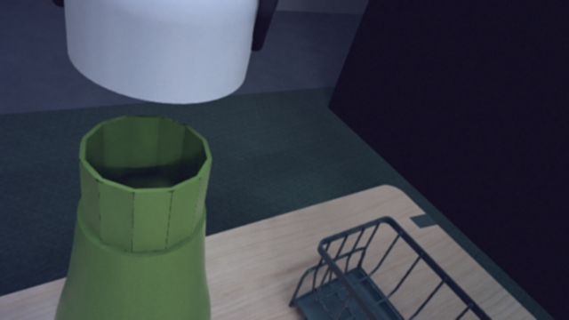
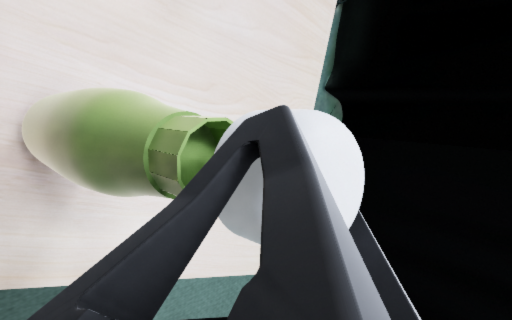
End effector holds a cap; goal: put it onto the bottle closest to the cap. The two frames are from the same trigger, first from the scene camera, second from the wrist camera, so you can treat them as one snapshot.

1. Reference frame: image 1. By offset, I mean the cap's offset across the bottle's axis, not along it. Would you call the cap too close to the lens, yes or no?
No
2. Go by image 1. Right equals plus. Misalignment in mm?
2.2 mm
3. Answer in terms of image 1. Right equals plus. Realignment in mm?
-2.2 mm
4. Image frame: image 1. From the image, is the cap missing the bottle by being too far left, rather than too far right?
No
